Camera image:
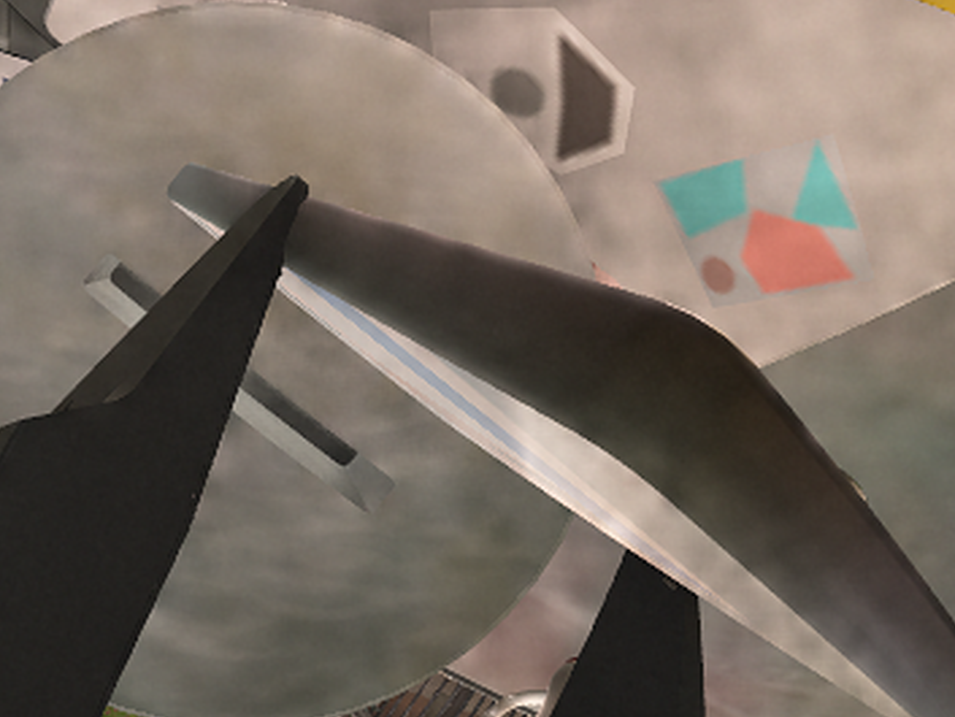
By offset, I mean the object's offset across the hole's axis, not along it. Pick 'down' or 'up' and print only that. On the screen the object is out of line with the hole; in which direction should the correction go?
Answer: down
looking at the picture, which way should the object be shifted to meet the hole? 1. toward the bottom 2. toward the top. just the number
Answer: 1
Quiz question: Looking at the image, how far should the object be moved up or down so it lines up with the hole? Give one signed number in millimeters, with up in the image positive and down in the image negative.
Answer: -15.9 mm
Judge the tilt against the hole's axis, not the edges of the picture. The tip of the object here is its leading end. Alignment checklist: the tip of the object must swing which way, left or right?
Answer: right
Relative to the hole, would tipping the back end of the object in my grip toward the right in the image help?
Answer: No
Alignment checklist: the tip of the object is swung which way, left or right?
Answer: left
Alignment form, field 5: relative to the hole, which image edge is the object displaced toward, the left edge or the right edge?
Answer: Right edge
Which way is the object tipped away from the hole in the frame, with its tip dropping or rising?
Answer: rising
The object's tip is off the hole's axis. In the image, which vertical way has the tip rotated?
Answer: Up
